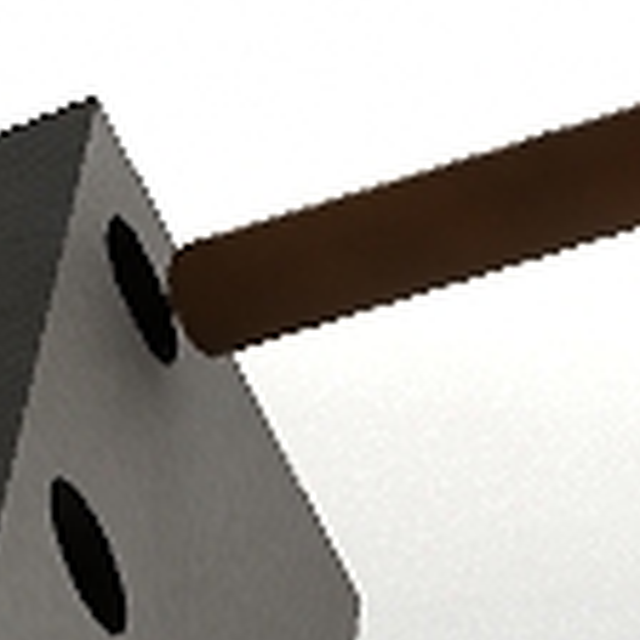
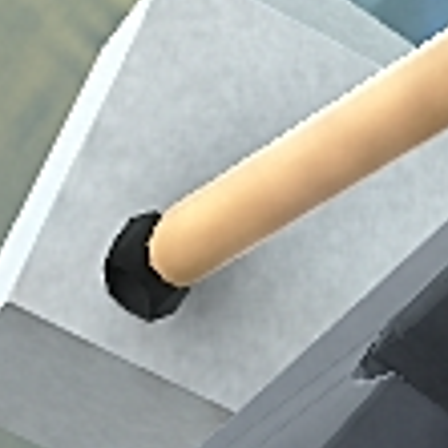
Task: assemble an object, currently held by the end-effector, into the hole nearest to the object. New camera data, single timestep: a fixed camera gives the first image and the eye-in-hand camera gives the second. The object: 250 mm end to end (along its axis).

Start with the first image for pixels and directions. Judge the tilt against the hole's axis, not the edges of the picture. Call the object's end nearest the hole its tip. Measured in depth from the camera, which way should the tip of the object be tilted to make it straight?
Toward the camera

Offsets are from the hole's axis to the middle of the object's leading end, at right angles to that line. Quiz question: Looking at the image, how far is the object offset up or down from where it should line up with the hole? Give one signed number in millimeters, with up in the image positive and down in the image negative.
-2 mm

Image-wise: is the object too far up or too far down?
Too far down

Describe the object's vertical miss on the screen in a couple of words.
Too far down

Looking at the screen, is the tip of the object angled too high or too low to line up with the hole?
Too high

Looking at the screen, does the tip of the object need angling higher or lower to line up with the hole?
Lower

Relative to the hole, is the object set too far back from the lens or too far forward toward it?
Too far forward toward the lens, 1 mm.

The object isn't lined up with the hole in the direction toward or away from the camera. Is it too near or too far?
Too near

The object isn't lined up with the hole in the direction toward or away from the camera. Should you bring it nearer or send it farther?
Farther
